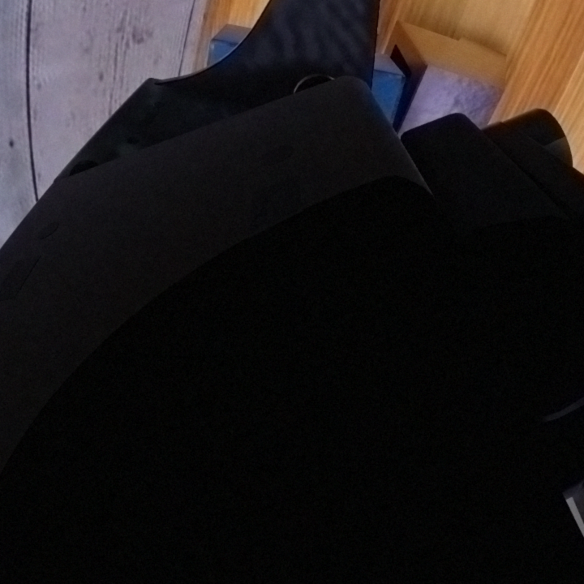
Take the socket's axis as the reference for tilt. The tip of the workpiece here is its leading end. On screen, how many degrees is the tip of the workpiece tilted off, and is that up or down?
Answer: 5°, up
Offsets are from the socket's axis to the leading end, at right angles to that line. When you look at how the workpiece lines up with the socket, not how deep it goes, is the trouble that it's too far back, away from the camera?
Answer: No
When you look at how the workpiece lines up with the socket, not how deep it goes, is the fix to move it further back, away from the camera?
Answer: Yes
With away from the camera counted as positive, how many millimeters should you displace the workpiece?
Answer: 11.0 mm
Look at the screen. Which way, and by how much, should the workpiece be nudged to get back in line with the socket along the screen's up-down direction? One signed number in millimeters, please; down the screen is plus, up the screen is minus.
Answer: -3.5 mm
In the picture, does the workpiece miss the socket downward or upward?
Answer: It misses downward in the picture.
